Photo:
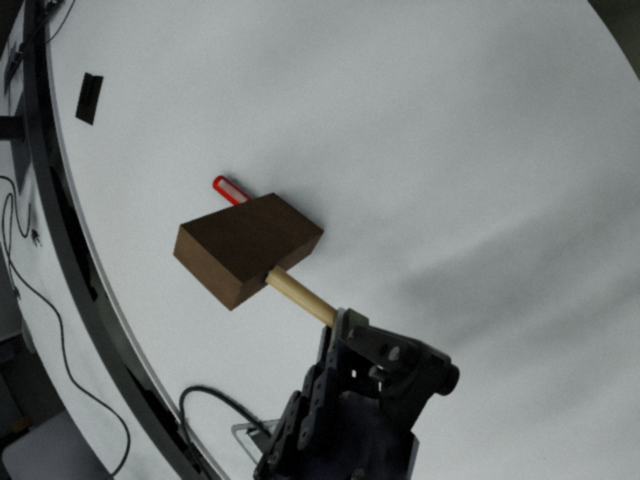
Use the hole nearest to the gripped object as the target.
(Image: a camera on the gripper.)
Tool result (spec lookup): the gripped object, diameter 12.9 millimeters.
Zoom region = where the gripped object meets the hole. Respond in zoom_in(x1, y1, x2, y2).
zoom_in(240, 230, 340, 330)
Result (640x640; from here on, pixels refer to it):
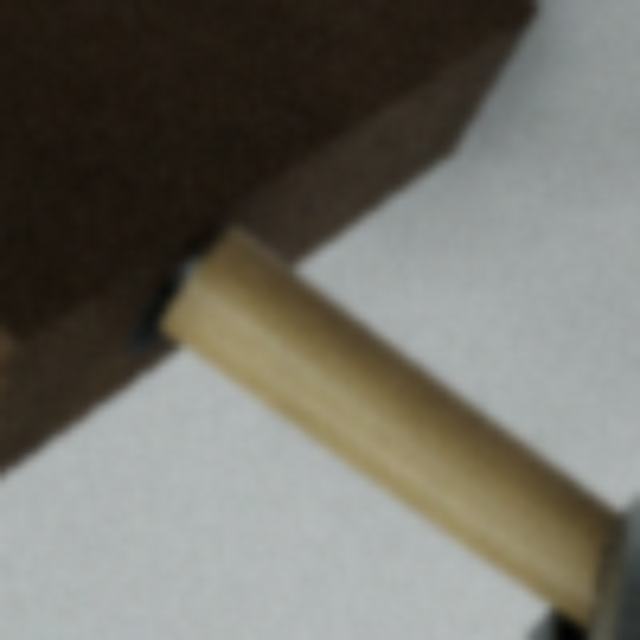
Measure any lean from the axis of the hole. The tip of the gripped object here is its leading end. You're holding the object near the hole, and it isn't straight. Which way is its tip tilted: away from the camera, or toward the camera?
toward
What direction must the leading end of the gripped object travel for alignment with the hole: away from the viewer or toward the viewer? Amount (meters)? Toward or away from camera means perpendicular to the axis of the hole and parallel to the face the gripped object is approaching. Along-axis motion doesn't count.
Can't tell exactly from this view: probably between 0.0000 m and 0.0110 m away. A closer look or another angle would help.
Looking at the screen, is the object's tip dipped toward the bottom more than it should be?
Yes
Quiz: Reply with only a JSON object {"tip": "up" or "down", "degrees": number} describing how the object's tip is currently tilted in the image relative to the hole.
{"tip": "down", "degrees": 3}
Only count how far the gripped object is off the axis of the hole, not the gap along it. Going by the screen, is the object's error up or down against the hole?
The error is up on the screen.
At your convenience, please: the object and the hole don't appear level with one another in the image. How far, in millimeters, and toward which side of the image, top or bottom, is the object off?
Toward the top, 3.1 mm
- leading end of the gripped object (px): (200, 278)
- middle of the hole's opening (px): (177, 298)
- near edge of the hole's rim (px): (164, 287)
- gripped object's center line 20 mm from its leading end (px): (359, 396)
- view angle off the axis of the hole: 75°
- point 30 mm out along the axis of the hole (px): (395, 481)
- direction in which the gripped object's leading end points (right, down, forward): [-0.81, -0.58, 0.08]
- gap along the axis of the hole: 0.0025 m
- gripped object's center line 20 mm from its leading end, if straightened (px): (350, 404)
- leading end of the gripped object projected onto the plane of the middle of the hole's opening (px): (182, 263)
